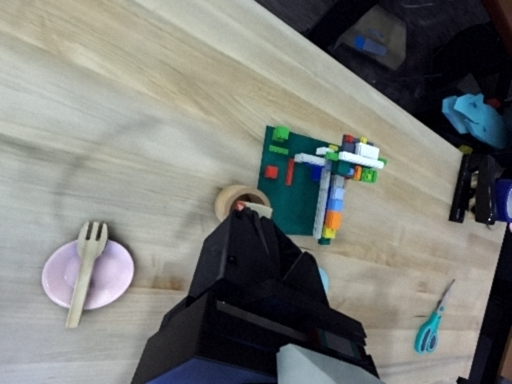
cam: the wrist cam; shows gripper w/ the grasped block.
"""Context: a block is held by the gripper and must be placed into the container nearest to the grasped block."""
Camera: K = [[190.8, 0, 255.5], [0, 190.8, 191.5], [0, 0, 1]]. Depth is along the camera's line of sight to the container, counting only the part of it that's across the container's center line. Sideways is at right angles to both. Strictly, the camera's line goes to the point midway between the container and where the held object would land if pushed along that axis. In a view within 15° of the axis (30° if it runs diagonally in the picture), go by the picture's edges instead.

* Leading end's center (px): [247, 215]
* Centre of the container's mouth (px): [248, 212]
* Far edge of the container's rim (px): [263, 221]
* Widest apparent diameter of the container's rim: 39 px
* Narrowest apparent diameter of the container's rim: 36 px
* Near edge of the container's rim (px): [232, 203]
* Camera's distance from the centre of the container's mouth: 22.0 cm
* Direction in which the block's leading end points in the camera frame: [-0.37, -0.08, 0.93]

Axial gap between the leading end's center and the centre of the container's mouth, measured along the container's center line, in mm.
Can't tell exactly at this size: roughly 0 to 8 mm. A closer look would help.
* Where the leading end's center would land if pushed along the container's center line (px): [246, 214]
